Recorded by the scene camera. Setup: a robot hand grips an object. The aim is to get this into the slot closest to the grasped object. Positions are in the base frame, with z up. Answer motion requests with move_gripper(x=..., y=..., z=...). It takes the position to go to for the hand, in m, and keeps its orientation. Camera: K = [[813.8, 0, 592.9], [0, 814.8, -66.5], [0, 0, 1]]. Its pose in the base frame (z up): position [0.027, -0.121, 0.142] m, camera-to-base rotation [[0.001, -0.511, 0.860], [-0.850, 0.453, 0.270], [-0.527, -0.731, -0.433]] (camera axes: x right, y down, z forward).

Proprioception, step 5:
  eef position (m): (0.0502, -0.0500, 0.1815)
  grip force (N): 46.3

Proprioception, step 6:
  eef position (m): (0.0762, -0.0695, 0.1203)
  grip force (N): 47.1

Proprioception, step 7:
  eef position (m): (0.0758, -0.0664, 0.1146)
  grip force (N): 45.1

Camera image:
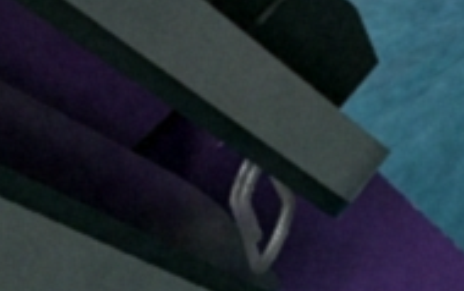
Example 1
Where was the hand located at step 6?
(0.0762, -0.0695, 0.1203)
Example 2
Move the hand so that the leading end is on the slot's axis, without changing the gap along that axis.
move_gripper(x=0.0739, y=-0.0644, z=0.1211)
